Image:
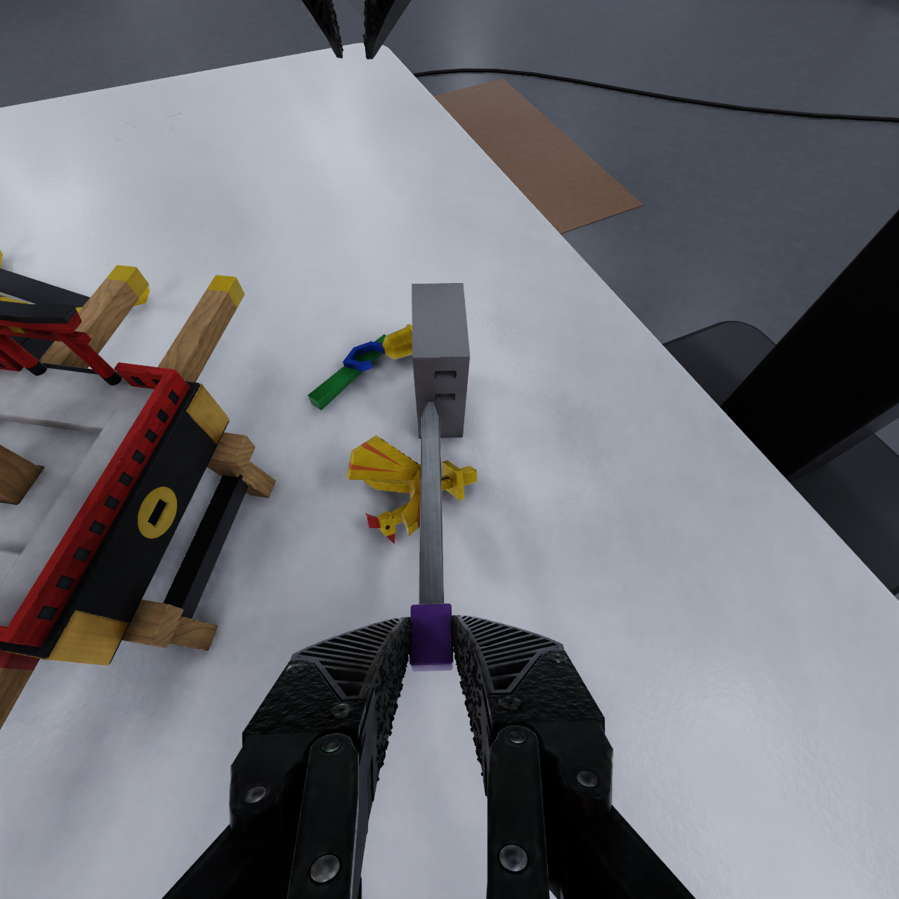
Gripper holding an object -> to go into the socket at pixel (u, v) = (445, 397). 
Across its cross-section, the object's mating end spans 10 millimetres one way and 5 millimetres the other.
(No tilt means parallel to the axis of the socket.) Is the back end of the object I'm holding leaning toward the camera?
Yes.

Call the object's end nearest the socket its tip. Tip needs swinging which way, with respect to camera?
Toward the camera.

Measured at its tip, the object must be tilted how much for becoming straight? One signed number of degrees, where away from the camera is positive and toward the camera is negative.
-9.1°

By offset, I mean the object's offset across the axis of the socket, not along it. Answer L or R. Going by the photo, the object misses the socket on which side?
L

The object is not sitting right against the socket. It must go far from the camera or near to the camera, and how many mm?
Near to the camera, by 4.4 mm.

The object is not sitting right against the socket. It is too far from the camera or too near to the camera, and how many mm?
Too far from the camera, by 4.4 mm.
